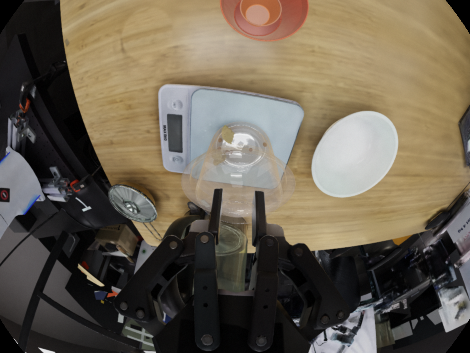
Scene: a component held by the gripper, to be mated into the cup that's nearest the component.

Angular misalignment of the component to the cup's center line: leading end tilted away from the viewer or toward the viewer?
Toward
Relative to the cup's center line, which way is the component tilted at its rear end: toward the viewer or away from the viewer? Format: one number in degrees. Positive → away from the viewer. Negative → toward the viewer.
+12.6
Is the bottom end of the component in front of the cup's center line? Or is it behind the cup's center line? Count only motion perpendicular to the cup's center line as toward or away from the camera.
In front
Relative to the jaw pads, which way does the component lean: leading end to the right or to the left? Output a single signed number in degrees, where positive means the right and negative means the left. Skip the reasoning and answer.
+0.1
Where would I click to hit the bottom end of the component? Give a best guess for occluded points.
(238, 178)
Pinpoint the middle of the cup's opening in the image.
(238, 198)
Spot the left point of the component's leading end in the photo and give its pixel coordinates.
(192, 176)
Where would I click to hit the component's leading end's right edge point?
(284, 180)
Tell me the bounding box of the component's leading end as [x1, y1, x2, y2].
[192, 143, 285, 201]
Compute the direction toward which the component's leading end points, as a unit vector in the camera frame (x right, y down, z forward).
[0.04, -0.79, 0.61]
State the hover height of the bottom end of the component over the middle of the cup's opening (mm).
9.5 mm
